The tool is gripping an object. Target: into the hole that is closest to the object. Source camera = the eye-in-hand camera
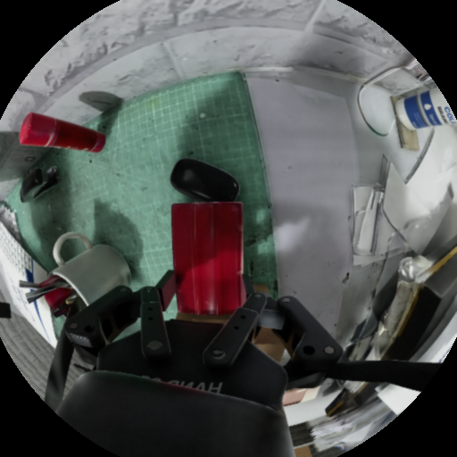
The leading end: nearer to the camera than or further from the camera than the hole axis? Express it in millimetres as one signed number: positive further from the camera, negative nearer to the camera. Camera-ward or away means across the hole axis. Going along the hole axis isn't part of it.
3.6

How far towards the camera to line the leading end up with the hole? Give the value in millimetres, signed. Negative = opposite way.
3.6

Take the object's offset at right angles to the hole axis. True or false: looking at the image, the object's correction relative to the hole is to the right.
True

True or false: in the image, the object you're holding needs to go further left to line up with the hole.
False

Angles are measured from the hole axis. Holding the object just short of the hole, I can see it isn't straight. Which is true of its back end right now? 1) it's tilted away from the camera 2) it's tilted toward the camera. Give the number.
1
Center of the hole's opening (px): (224, 322)
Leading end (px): (209, 314)
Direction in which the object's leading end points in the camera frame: [0.01, 1.00, 0.05]
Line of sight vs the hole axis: 45°
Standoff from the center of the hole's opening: 8.1 mm
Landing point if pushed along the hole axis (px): (209, 320)
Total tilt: 12°
